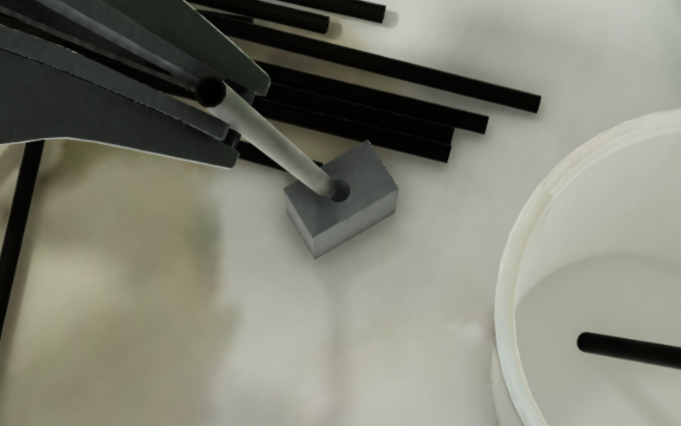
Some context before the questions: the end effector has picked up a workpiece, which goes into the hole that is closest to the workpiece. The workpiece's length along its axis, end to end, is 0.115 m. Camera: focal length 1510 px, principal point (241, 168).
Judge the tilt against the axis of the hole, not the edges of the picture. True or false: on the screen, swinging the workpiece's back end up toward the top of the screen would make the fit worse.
False
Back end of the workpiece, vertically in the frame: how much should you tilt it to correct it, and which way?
7.8°, up
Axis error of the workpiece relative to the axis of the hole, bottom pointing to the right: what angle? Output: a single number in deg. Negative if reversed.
7.0
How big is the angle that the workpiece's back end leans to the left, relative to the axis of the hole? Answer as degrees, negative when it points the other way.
7.0
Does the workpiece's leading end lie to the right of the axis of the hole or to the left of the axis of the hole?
Left
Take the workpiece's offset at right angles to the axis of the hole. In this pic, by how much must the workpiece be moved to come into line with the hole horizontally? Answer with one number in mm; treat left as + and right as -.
-3 mm
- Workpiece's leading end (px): (324, 185)
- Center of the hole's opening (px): (338, 190)
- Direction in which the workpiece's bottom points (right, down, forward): [0.18, 0.12, 0.98]
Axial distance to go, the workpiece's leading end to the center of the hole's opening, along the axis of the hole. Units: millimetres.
Hard to tell when looking along the axis: probably 0 to 17 mm. A look from the side would help.
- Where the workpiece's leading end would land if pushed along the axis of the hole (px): (324, 188)
